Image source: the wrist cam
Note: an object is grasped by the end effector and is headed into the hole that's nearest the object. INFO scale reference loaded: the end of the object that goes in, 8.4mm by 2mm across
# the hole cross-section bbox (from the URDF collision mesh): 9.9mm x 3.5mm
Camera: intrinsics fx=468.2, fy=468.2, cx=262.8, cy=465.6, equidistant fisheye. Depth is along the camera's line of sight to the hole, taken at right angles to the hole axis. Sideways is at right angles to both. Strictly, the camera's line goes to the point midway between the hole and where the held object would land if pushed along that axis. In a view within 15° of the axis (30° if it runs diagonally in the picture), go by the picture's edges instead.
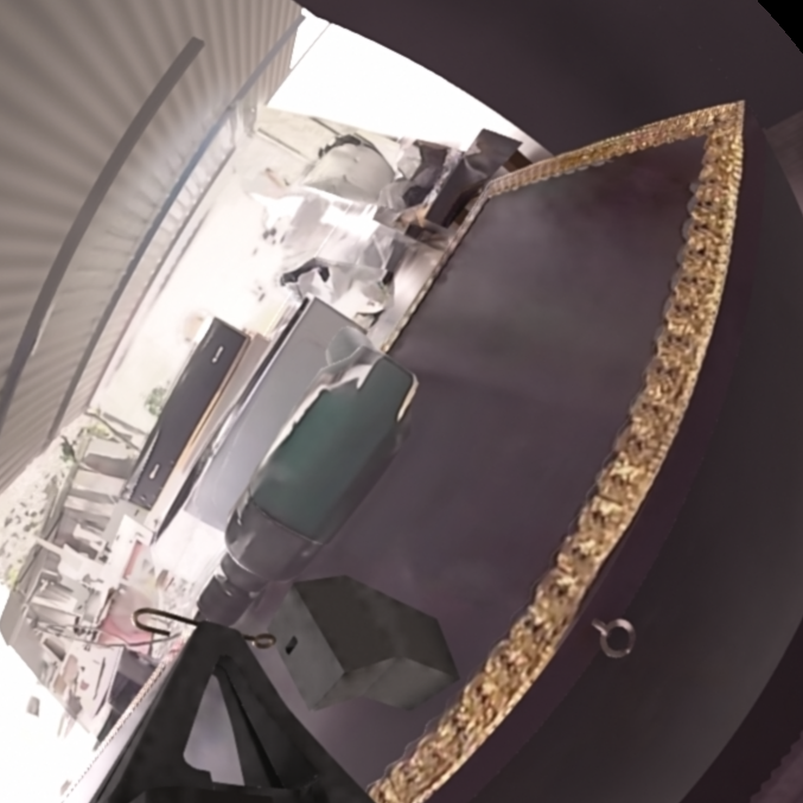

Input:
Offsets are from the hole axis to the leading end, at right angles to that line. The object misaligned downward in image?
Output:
No
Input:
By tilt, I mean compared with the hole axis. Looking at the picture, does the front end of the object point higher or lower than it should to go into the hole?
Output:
lower
